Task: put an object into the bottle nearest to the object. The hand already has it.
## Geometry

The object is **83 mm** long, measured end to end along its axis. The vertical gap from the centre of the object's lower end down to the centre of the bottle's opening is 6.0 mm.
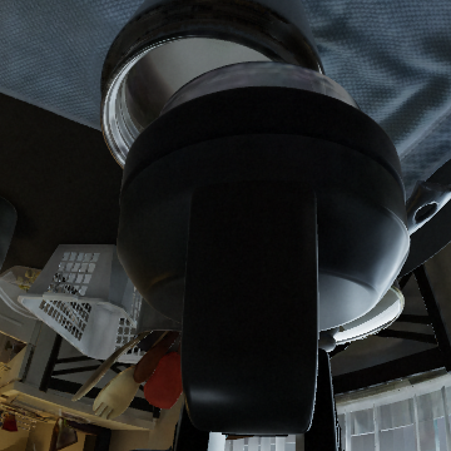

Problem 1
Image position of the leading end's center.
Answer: (261, 149)
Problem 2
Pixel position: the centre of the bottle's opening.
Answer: (205, 136)
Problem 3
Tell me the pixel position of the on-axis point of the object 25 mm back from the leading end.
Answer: (262, 215)
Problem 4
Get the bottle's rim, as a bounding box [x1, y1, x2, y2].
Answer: [104, 39, 311, 205]
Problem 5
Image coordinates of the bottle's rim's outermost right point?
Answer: (310, 145)
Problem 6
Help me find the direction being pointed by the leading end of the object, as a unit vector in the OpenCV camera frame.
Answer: [0.06, -0.81, 0.59]
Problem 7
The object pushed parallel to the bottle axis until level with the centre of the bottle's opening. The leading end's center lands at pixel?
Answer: (261, 137)
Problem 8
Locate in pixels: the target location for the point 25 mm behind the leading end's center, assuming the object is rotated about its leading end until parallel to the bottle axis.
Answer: (261, 209)
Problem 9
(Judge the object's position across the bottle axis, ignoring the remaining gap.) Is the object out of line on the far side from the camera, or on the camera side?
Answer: On the camera side, 1.4 mm.
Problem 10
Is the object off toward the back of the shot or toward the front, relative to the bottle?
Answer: Toward the front
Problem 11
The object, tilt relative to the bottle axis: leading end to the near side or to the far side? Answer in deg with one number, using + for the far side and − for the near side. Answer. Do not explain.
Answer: -7
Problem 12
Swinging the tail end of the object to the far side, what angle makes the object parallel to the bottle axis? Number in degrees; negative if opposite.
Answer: -7
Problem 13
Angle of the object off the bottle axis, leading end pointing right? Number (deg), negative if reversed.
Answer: -1
